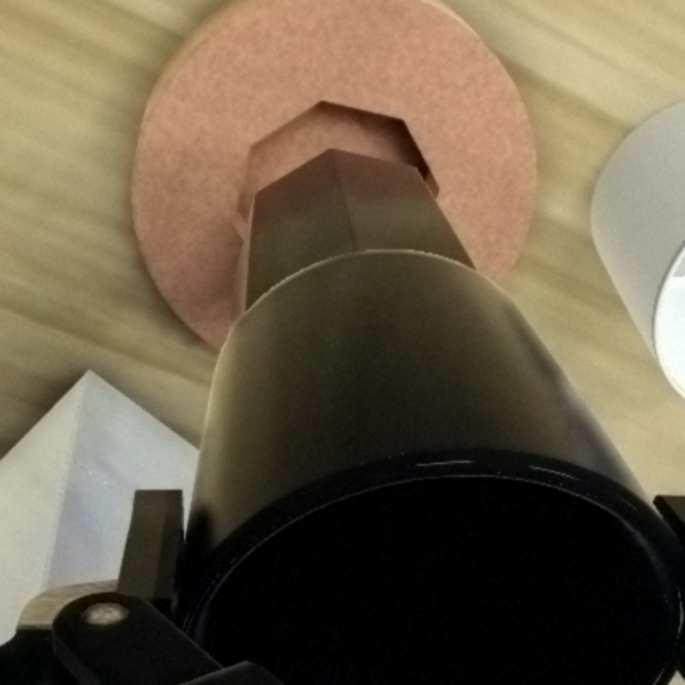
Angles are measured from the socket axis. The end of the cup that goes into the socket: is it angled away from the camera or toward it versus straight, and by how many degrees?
Toward the camera, 3°
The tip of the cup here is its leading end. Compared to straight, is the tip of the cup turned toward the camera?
Yes
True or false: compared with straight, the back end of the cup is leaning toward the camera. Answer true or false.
false
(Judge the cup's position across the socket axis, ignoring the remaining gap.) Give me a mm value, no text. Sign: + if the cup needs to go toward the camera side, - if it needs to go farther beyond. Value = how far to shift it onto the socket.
-7.8
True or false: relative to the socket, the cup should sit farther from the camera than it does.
True
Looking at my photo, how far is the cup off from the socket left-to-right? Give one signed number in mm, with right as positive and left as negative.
-1.0 mm
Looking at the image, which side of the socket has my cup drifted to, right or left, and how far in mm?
Left, 1.0 mm
